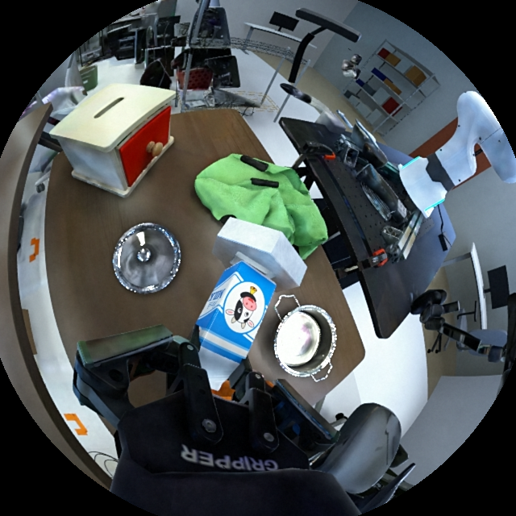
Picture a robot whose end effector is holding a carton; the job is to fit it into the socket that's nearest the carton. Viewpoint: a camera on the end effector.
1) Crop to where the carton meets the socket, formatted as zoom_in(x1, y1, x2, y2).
zoom_in(120, 220, 310, 410)
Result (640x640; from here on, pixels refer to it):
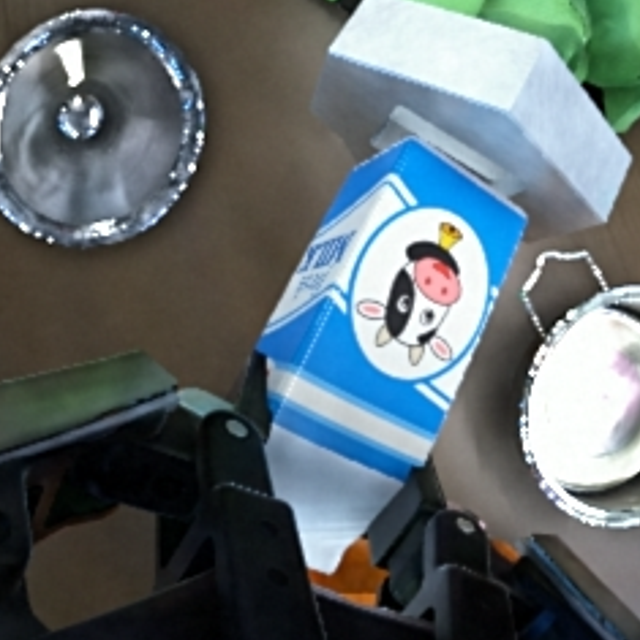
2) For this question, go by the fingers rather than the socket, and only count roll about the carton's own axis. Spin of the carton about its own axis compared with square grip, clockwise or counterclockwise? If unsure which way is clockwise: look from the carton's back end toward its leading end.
clockwise
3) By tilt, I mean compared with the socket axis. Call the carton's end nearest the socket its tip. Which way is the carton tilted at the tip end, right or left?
Left
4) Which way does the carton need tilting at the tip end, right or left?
Right
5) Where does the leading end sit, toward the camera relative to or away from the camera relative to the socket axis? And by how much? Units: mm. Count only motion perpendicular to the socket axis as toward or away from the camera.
Unclear from this view: probably between 2.0 mm toward and 8.0 mm away. I'd look again from closer, or from another side.
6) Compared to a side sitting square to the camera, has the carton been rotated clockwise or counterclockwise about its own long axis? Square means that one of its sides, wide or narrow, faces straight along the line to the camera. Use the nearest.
clockwise
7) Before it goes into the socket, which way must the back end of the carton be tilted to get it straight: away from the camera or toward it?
The back end must be tilted 8° away from the camera.
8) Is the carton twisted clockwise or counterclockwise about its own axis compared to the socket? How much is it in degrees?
clockwise, 11°
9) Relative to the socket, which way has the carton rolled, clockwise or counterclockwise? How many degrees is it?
clockwise, 11°
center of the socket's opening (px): (443, 163)
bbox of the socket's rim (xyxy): [368, 103, 531, 210]
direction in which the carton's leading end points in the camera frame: [0.38, -0.77, 0.52]
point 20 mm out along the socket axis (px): (409, 223)
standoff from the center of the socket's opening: 7.4 mm
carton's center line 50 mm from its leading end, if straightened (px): (351, 348)
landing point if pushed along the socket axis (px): (450, 166)
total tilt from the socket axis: 8°
